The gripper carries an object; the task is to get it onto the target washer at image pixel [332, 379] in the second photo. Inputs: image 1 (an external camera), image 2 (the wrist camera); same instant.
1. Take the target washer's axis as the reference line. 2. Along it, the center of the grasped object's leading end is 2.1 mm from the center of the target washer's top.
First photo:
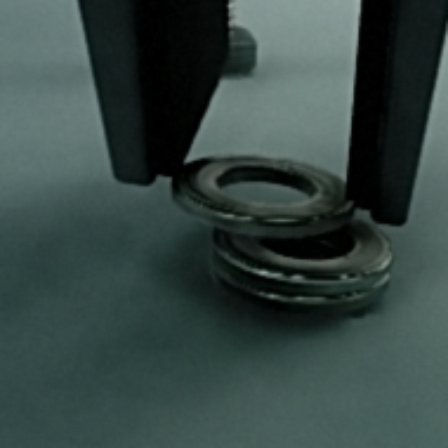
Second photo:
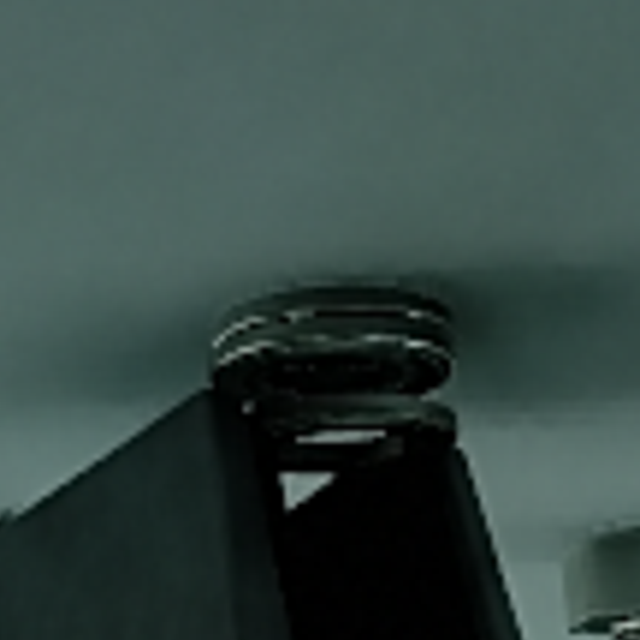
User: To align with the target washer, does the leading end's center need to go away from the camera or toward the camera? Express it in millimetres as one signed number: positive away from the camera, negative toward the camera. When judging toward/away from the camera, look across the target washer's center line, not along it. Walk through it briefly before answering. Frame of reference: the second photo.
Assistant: The second photo: leading end at (340,425), target washer at (332,379)
The first photo: leading end at (266,200), target washer at (305,237)
Let g be the gap along the axis, d the offset away from the second photo's camera, and s the offset to the right in the second photo
s ≈ 0.5 mm
In the second photo it looks 3.8 mm out along the axis: 0.96 g + 0.28 d = 3.8
In the first photo it looks -4.6 mm across the axis (right is positive): -0.66 d - 0.75 s = -4.6
Solving: g = 2.1 mm, d = 6.4 mm
So: -6.4

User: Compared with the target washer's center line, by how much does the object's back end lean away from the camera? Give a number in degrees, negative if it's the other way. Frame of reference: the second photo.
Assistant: 0
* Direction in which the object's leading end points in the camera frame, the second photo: [-0.06, -0.94, 0.32]
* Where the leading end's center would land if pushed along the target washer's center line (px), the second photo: (339,401)
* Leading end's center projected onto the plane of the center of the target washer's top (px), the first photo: (265,217)

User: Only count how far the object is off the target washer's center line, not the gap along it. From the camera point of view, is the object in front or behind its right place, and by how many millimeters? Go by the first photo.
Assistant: Behind, 4.5 mm

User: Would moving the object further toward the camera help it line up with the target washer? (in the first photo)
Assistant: Yes

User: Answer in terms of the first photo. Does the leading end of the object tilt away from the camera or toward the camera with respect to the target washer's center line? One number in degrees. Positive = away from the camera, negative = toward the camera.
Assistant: 0
